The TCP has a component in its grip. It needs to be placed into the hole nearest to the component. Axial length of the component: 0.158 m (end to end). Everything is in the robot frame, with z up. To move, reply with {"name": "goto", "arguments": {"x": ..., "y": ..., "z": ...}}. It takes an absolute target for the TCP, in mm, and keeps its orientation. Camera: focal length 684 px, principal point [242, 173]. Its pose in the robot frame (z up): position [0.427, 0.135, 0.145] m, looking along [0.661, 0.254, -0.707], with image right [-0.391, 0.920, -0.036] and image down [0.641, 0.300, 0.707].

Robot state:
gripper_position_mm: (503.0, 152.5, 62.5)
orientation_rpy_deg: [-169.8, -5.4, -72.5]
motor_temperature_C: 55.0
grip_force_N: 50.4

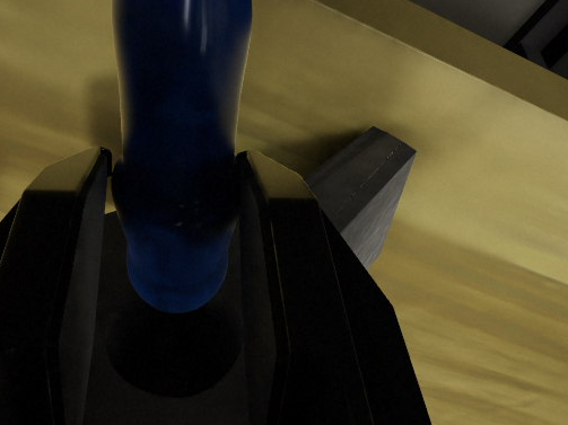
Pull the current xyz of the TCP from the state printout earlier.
(503.0, 152.5, 62.5)
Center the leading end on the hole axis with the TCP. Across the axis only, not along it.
{"name": "goto", "arguments": {"x": 503.0, "y": 152.5, "z": 65.9}}
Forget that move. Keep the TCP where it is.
{"name": "goto", "arguments": {"x": 503.0, "y": 152.5, "z": 62.5}}
